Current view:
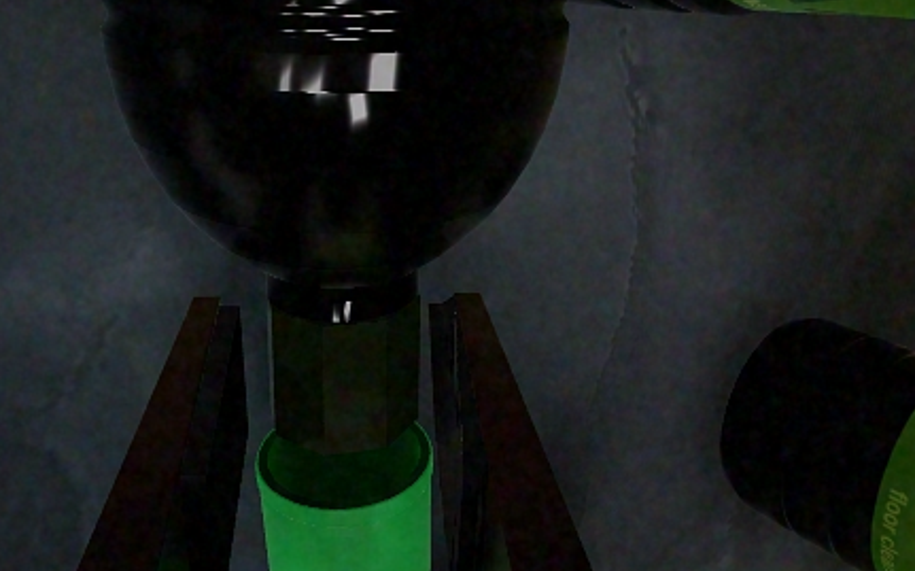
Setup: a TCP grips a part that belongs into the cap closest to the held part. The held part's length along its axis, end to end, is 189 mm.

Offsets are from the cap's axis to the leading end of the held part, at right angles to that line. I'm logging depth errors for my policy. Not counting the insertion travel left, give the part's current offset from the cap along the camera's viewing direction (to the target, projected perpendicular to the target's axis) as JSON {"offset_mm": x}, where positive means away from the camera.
{"offset_mm": -3.4}
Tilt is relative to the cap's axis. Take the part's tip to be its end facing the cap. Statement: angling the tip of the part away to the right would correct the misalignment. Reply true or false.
true
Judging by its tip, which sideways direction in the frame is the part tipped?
Left
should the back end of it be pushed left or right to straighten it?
left
